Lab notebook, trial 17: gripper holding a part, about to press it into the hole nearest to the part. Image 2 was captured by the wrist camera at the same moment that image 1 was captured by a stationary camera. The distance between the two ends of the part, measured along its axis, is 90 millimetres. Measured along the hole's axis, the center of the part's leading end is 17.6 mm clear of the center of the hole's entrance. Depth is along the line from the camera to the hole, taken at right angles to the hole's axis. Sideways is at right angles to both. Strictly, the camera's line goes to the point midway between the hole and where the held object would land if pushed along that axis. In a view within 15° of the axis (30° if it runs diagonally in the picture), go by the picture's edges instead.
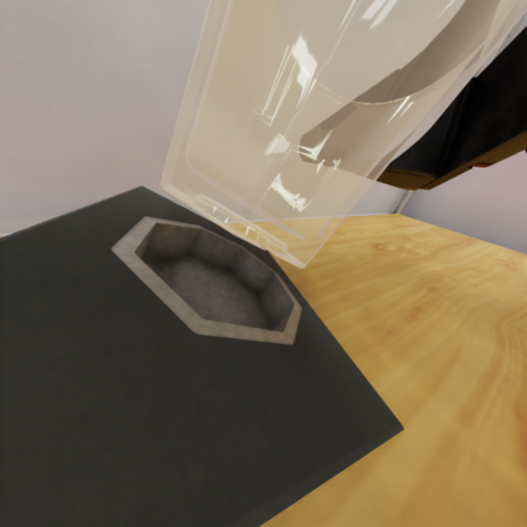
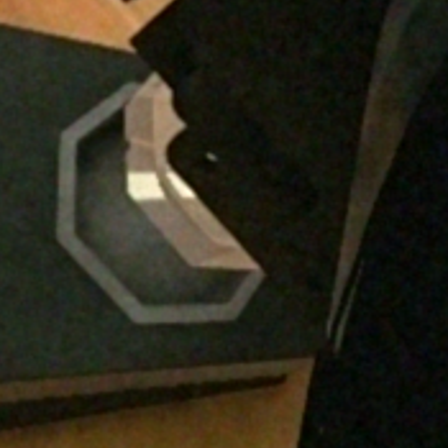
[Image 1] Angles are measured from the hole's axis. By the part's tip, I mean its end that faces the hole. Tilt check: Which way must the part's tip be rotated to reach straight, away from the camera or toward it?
The tip must be rotated 5° away from the camera.

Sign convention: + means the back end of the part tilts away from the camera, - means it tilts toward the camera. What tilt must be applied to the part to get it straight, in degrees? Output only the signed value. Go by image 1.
-5

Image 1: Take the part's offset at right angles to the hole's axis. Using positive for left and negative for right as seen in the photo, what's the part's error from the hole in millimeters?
+4.5 mm

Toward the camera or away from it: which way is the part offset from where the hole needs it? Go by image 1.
Away

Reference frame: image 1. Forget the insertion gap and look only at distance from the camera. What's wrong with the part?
Too far from the camera.

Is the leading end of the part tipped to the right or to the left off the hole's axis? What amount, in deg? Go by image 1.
2° right

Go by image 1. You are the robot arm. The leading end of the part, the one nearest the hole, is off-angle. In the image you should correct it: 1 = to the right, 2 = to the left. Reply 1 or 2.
2
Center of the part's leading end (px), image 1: (243, 228)
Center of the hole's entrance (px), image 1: (231, 266)
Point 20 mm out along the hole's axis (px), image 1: (254, 230)
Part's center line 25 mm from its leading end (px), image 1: (272, 174)
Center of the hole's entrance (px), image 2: (179, 194)
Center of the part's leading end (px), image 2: (216, 164)
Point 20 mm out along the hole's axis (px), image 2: (210, 170)
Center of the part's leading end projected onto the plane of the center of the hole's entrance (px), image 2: (189, 185)
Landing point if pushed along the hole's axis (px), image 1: (224, 260)

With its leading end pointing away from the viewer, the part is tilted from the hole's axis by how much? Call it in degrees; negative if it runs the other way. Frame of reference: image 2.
-5

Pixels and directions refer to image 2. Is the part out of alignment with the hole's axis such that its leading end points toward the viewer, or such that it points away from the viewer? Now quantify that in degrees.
5° toward
